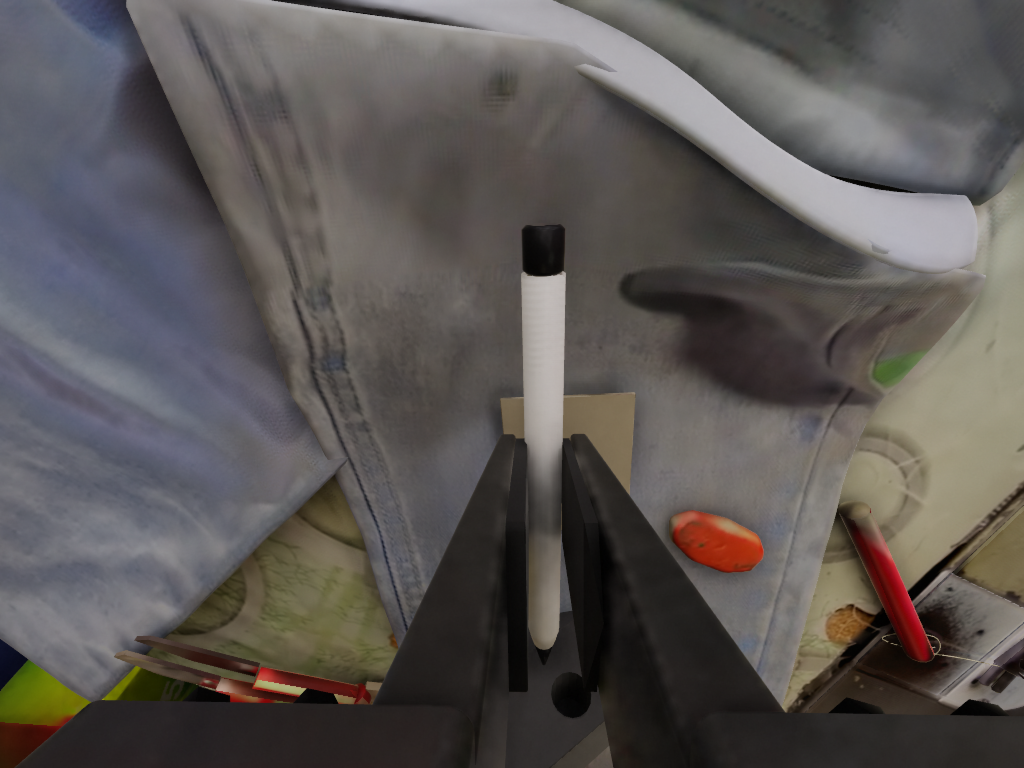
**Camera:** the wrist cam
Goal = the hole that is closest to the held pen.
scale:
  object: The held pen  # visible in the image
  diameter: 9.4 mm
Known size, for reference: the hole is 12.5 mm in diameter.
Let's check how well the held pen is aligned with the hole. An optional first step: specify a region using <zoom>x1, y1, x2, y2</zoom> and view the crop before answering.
<zoom>450, 588, 630, 768</zoom>
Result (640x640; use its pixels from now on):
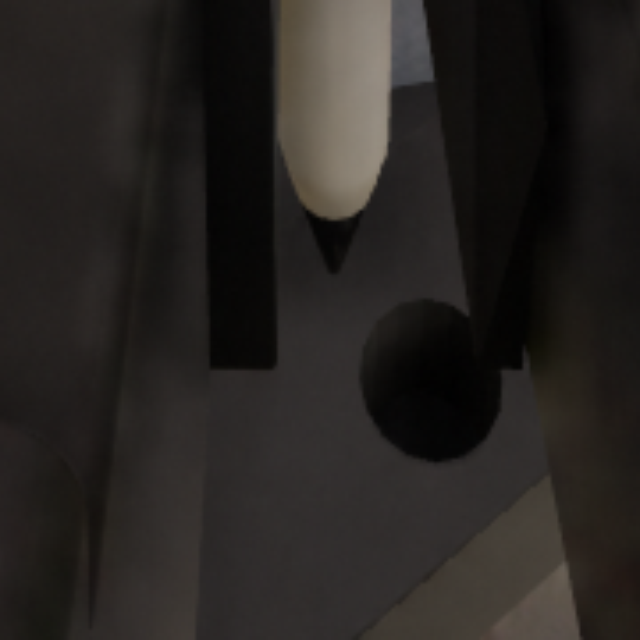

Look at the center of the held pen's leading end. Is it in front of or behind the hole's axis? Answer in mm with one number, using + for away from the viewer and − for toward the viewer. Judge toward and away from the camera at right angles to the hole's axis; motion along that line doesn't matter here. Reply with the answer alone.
5.9

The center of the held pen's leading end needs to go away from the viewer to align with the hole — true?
no

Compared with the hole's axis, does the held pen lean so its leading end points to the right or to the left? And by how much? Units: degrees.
1° right

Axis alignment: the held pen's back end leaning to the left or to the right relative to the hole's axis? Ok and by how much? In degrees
1° left

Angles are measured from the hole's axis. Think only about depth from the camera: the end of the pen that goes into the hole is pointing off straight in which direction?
Toward the camera

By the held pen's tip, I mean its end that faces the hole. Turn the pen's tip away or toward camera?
away

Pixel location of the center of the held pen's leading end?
(333, 274)

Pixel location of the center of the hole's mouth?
(430, 377)

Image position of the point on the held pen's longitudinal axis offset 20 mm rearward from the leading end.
(333, 120)

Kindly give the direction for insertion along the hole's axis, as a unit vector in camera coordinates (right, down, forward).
[0.04, 0.80, 0.60]

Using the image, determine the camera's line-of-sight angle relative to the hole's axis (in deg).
19

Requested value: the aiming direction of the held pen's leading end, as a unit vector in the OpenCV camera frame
[0.03, 0.92, 0.39]

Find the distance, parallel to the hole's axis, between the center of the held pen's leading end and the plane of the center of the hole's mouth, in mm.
3.9 mm

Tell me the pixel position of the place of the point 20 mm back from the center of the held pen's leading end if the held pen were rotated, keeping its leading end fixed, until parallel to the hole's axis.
(333, 173)

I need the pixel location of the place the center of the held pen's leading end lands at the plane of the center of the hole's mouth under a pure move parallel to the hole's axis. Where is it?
(333, 292)
